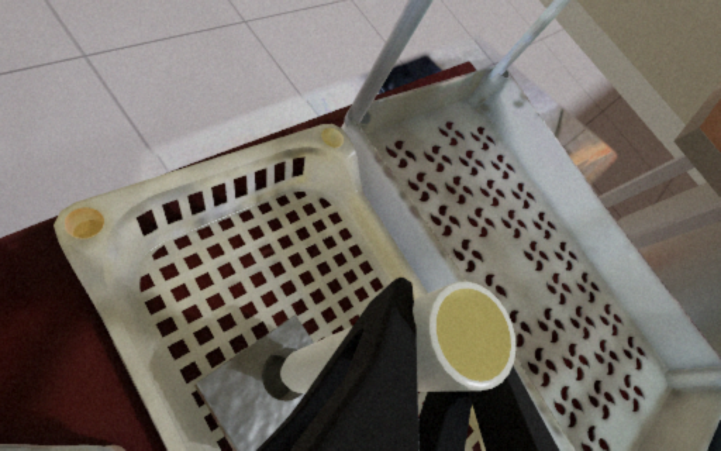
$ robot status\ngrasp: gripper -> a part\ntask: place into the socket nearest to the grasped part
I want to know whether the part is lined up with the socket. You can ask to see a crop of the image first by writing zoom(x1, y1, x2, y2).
zoom(210, 301, 360, 451)
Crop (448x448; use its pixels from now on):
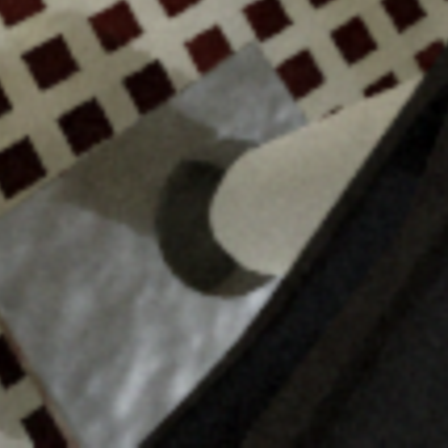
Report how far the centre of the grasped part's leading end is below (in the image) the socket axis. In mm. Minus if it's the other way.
-0.5
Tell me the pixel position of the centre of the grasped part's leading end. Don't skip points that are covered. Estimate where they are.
[254, 212]
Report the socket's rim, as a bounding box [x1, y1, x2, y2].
[155, 137, 302, 298]
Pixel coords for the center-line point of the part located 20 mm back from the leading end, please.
[284, 205]
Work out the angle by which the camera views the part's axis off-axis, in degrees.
14°
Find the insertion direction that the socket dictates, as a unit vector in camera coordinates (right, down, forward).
[-0.38, 0.38, 0.84]
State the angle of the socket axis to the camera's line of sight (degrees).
12°
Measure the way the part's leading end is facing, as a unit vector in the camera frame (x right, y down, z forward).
[-0.38, 0.38, 0.84]
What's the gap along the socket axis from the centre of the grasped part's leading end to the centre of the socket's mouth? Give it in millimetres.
Can't tell exactly from nearly end-on: about 0 to 21 mm. A look from the side would settle it.
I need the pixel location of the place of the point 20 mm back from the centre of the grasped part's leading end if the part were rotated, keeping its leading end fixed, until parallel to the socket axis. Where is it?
[284, 204]
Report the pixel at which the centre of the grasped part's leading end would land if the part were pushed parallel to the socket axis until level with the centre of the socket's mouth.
[249, 213]
